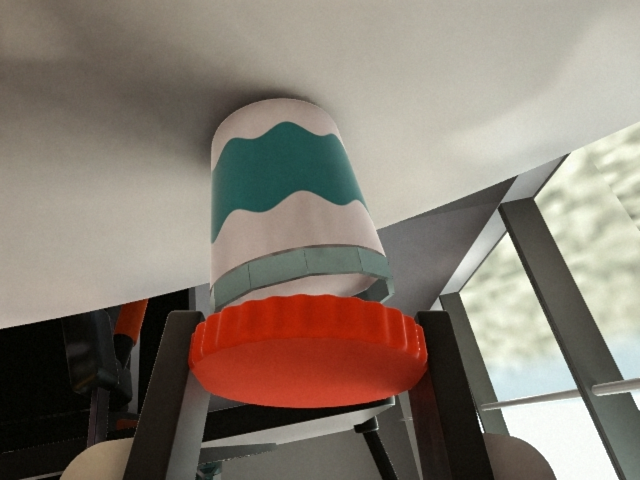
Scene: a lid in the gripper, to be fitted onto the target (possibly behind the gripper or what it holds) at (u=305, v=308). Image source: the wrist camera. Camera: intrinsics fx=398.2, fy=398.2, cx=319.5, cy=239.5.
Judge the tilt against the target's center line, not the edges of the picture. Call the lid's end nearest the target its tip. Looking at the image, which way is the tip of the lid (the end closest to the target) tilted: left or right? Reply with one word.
right

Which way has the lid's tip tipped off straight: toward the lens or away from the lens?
Away from the lens, by 9.8°.

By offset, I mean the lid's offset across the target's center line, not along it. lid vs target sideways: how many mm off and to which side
1 mm, left

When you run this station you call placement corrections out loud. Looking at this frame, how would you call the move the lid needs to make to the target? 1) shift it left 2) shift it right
2

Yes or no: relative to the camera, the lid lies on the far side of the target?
No
